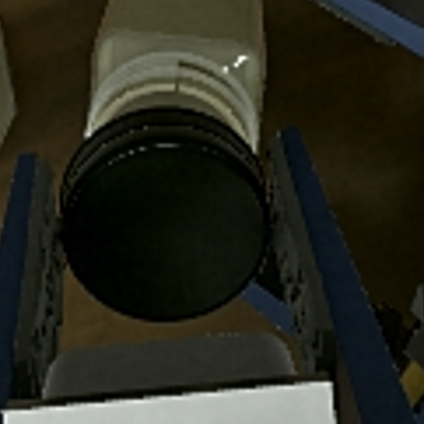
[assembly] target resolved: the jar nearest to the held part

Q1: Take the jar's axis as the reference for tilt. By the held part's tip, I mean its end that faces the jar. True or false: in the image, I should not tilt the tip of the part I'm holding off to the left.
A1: True
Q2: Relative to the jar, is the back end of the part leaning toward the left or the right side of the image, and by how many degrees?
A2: Toward the right side, 6.9 degrees
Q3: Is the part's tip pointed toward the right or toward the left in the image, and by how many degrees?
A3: Toward the left, 6.9°
